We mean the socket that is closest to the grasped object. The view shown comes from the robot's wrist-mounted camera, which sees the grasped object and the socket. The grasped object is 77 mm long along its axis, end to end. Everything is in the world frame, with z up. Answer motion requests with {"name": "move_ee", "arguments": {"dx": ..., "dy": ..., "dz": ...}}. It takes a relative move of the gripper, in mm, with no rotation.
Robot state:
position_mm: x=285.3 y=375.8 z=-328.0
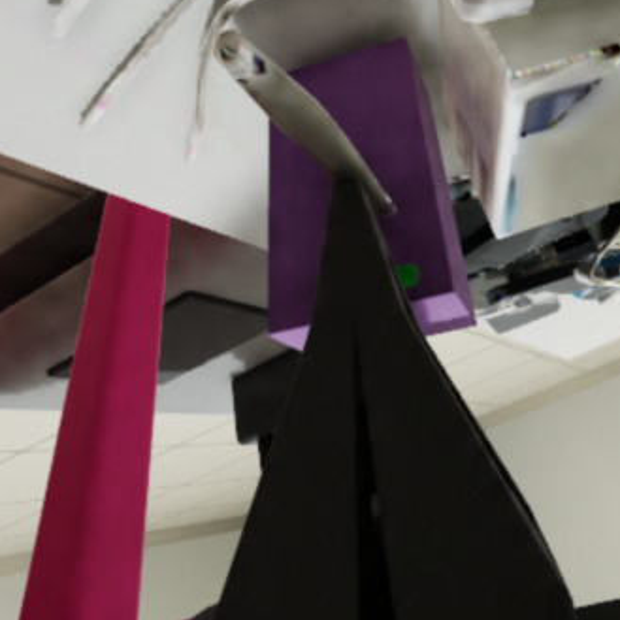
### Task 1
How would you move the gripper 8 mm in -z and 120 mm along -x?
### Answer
{"name": "move_ee", "arguments": {"dx": -120.0, "dy": 0.0, "dz": -8.0}}
